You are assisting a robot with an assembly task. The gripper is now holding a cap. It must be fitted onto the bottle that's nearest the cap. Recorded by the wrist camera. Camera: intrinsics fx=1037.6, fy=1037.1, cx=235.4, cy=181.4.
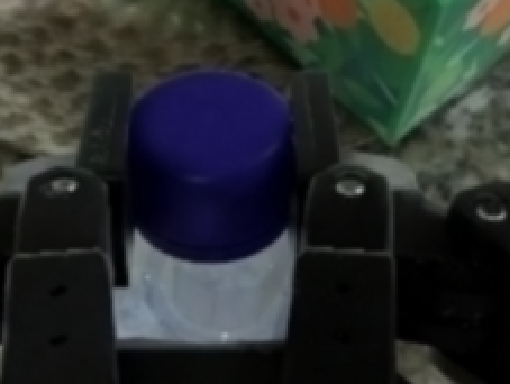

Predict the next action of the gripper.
Tilt the cap's upper end 4.7° to the right and 16.7° toward the viewer, pivoting on its bottom. Shift the cap 3.8 mm to the right and 1.1 mm toward the viewer. Then push it straight on.
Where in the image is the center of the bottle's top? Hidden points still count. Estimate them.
[229, 240]
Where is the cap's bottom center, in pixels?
[212, 202]
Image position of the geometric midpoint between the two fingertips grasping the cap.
[211, 121]
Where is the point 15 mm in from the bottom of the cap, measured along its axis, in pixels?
[210, 140]
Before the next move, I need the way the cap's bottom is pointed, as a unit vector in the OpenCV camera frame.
[0.01, 0.71, 0.70]
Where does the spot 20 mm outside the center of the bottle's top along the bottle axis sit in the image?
[235, 191]
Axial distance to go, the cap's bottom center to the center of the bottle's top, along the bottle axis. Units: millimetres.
12.7 mm
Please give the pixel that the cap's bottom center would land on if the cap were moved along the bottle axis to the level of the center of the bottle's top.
[209, 233]
